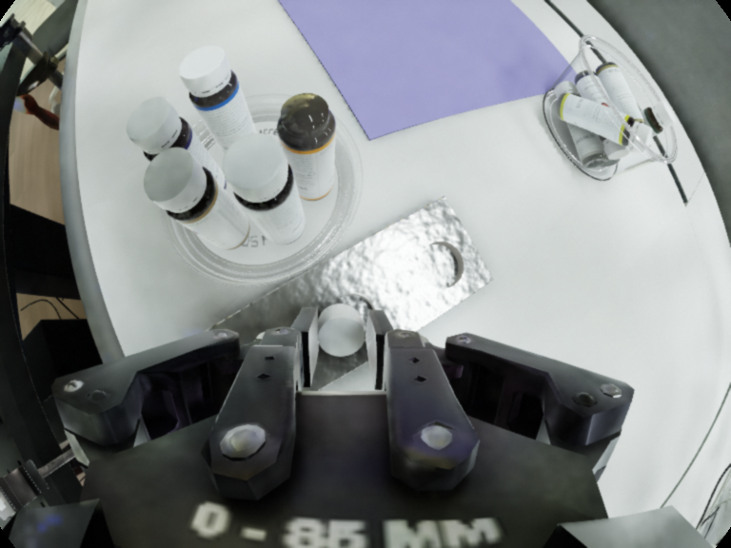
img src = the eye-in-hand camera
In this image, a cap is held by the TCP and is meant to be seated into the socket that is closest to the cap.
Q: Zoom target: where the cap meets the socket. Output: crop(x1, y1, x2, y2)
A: crop(290, 260, 430, 400)
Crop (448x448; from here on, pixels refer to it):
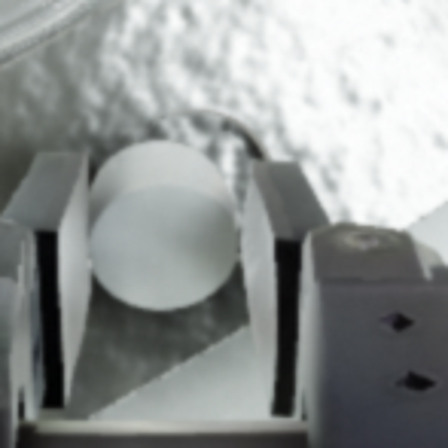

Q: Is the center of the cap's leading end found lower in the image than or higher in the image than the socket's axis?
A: lower

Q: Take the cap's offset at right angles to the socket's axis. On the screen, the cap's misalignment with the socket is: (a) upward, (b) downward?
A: (b) downward

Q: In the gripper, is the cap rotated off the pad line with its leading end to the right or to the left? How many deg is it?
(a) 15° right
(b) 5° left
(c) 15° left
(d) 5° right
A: b

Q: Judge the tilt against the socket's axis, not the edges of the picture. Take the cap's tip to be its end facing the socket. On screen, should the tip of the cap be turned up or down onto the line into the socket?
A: down
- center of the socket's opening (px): (197, 190)
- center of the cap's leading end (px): (157, 201)
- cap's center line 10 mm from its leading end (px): (162, 236)
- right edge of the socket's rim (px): (279, 190)
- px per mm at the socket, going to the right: 6.3
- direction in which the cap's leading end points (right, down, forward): [-0.14, -0.36, 0.92]
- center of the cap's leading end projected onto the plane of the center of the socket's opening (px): (156, 199)
